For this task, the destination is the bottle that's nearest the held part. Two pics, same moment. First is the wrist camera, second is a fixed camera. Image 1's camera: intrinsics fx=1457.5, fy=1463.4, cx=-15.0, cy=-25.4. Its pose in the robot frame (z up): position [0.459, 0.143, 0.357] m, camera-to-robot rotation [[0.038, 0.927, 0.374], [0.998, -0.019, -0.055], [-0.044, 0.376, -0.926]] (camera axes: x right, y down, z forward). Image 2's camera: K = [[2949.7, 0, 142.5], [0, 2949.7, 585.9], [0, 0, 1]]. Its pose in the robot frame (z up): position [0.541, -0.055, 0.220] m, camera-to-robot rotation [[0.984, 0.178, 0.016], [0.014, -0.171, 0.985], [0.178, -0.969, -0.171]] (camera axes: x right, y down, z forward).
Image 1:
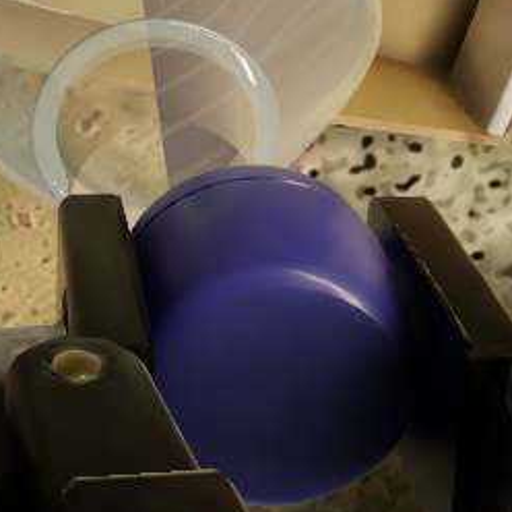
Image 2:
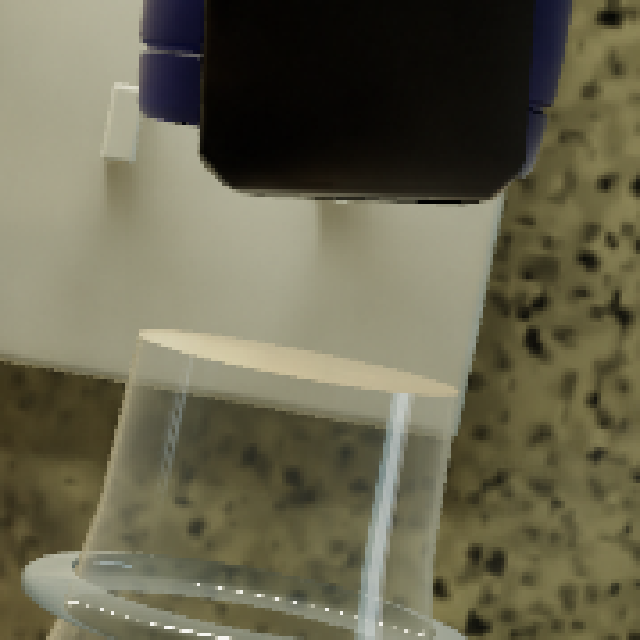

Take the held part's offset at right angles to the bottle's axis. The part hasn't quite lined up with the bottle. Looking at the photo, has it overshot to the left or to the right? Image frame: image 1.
It has overshot to the right.

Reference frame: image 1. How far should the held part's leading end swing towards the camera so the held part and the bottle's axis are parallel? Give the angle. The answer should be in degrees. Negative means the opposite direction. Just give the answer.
1

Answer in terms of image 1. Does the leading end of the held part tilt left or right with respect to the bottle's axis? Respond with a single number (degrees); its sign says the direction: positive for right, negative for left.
-2

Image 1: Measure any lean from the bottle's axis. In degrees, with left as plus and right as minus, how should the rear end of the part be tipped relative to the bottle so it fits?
+2°
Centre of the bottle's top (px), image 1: (164, 206)
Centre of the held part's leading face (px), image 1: (245, 275)
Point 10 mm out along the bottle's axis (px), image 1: (171, 251)
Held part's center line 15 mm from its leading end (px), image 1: (266, 356)
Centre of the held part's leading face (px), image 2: (333, 147)
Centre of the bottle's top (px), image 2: (298, 361)
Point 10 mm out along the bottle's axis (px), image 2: (325, 221)
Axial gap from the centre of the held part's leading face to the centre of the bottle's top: 15.0 mm
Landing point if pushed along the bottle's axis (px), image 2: (294, 351)
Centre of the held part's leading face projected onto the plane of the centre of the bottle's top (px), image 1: (230, 205)
